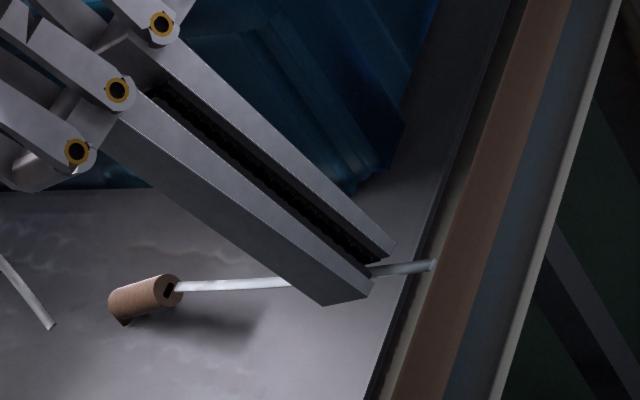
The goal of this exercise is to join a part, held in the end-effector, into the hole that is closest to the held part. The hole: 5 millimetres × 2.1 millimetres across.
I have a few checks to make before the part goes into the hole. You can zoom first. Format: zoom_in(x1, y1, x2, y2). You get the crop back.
zoom_in(140, 230, 240, 330)
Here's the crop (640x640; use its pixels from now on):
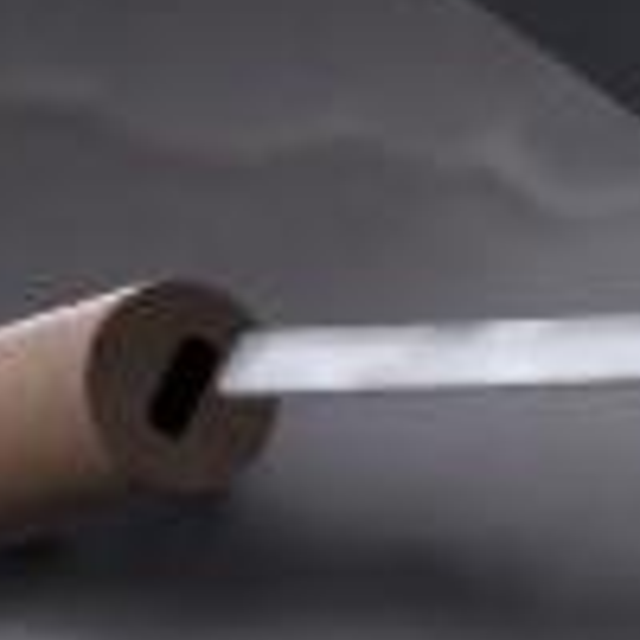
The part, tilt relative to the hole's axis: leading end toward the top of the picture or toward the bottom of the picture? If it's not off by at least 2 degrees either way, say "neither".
Up
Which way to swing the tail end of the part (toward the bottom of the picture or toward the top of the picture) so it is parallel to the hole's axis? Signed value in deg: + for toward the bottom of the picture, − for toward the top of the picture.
-6
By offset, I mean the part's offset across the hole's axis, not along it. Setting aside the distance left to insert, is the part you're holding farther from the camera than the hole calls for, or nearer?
Farther
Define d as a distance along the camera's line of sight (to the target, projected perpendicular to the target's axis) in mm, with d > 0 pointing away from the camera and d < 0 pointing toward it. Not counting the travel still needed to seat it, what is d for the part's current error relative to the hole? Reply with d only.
1.8
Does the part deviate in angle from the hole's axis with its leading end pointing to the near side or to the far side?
Near side
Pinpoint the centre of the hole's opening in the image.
(182, 385)
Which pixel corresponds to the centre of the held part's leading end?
(238, 365)
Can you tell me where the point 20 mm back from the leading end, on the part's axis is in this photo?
(463, 345)
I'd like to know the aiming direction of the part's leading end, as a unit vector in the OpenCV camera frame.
[-0.58, 0.09, 0.81]
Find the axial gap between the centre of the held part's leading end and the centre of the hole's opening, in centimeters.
0.26
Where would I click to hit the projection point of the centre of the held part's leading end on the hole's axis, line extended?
(205, 379)
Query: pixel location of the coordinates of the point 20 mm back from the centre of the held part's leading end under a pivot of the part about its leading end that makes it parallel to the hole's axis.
(422, 311)
